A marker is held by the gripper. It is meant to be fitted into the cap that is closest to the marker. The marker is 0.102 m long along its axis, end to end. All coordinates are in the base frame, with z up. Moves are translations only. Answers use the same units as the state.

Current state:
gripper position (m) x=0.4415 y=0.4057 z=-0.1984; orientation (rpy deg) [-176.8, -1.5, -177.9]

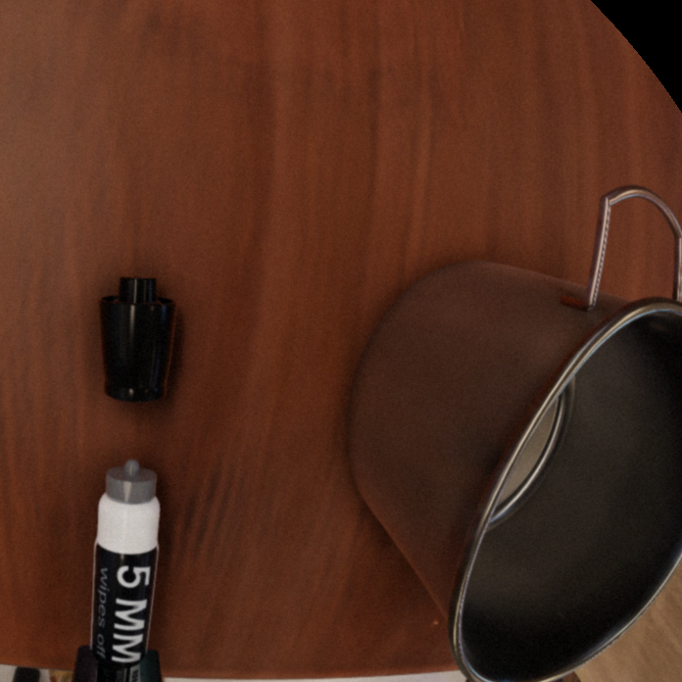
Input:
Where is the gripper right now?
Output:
x=0.4415 y=0.4057 z=-0.1984
